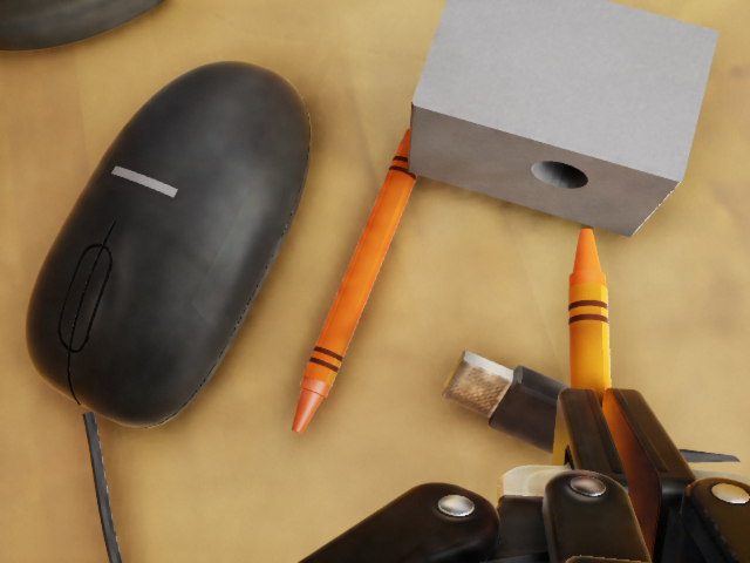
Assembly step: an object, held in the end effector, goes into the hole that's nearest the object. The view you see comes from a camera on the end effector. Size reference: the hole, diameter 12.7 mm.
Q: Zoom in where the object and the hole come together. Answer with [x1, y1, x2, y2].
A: [420, 140, 690, 410]
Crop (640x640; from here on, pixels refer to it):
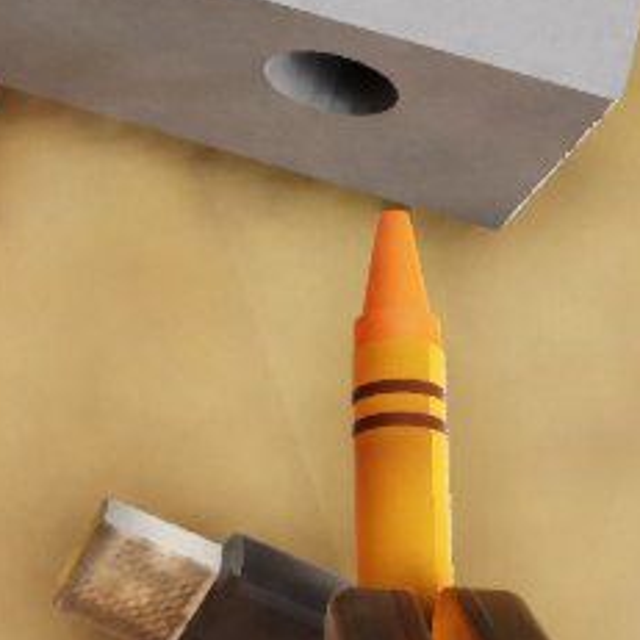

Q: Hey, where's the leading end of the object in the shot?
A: [392, 212]

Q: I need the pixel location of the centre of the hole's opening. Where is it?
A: [330, 83]

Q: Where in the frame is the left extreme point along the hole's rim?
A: [263, 67]

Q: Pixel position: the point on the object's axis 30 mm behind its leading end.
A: [402, 529]

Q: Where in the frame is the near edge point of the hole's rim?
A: [337, 54]

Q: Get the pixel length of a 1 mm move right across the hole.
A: 10.8

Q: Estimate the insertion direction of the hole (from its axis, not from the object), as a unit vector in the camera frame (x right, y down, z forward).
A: [0.31, -0.92, 0.25]

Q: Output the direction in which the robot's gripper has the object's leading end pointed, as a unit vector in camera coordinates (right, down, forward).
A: [0.07, -0.93, 0.37]

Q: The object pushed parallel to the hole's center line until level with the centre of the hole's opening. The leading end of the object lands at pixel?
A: [423, 100]

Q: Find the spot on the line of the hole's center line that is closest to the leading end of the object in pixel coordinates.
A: [299, 194]

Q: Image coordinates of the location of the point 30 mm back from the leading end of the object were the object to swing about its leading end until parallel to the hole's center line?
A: [308, 522]

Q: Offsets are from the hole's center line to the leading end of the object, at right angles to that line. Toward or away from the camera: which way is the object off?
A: Toward the camera

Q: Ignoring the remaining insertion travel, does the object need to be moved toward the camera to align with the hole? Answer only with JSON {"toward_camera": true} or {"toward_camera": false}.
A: {"toward_camera": false}

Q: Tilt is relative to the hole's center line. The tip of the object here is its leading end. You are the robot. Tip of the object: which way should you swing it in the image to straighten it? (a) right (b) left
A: a

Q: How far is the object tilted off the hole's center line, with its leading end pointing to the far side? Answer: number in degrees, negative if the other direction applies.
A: 5

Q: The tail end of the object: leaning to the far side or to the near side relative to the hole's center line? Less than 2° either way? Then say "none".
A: near side
